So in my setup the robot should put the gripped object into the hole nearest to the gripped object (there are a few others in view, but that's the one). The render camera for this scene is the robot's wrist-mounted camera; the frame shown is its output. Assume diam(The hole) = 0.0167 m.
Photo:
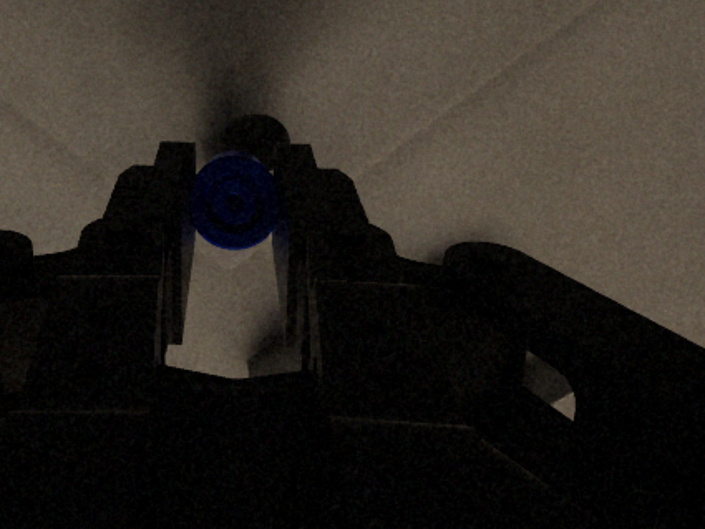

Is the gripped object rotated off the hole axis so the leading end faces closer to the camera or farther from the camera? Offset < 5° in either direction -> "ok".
farther
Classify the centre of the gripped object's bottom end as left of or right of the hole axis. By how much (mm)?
5.4 mm left
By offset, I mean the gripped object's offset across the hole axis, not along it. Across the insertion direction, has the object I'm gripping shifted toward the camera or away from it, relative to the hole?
It has shifted away from the camera.
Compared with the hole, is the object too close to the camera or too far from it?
Too far
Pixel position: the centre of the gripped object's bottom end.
(234, 185)
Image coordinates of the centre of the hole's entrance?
(253, 145)
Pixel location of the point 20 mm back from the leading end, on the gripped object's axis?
(234, 191)
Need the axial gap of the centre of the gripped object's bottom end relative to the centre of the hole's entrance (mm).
5.2
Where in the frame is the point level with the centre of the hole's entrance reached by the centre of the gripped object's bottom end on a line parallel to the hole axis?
(233, 172)
